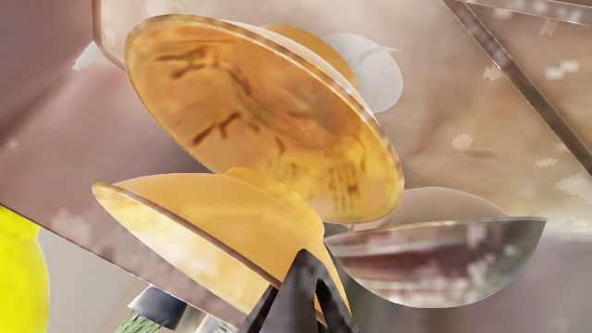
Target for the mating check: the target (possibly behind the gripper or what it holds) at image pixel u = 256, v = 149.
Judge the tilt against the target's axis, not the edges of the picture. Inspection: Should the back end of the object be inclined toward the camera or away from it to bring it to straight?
The back end should be inclined 3° away from the camera.
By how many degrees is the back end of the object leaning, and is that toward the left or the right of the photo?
5°, toward the left.
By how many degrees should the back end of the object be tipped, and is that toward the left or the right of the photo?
5°, toward the right.
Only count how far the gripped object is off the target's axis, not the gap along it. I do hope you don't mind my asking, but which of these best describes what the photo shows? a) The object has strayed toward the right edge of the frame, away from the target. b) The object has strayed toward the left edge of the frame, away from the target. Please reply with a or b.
a
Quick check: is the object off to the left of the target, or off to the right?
It's off to the right.
